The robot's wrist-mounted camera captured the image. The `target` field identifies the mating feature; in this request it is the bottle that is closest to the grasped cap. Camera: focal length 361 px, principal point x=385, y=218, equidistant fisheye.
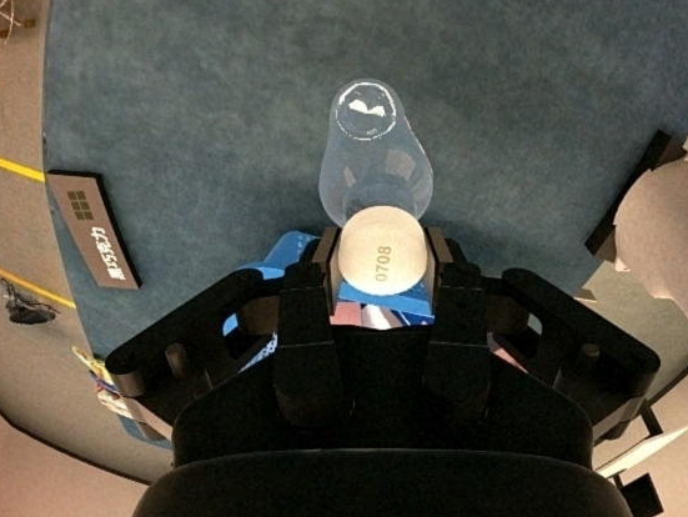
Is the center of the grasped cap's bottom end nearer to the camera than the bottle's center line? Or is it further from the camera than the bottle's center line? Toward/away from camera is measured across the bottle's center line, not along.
Further
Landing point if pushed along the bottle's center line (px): x=381, y=234
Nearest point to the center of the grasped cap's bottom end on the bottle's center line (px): x=382, y=231
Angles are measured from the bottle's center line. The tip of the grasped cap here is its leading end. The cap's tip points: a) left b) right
b
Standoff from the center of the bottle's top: 4.2 mm
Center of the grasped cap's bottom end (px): x=382, y=240
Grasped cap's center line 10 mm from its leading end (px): x=382, y=254
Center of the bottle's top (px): x=381, y=226
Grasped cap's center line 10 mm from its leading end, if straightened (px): x=384, y=255
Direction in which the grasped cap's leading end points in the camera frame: [-0.01, -0.53, 0.85]
